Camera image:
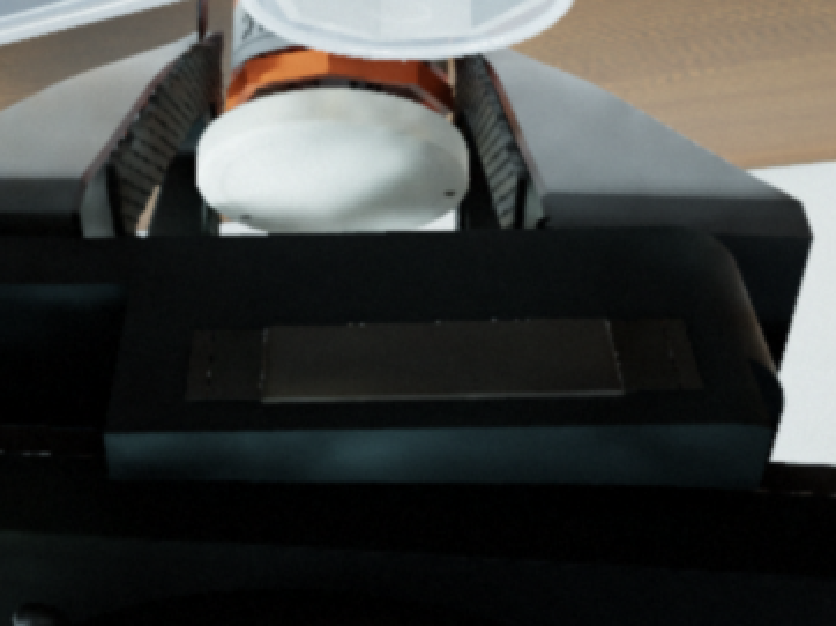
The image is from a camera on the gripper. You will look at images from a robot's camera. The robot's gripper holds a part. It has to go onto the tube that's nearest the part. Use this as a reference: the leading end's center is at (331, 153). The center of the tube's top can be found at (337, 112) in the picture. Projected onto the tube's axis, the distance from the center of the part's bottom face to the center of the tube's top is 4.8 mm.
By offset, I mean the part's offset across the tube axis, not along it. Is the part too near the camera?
No

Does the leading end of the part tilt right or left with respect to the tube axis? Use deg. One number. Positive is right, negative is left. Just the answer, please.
-1

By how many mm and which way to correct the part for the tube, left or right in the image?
0.6 mm right

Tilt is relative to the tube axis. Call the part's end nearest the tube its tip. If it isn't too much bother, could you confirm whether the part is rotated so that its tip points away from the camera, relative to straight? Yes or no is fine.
Yes
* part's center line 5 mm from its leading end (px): (331, 188)
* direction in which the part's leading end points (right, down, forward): [0.05, -0.87, 0.49]
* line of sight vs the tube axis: 71 degrees
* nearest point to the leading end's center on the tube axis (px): (336, 148)
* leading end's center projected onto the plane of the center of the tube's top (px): (332, 117)
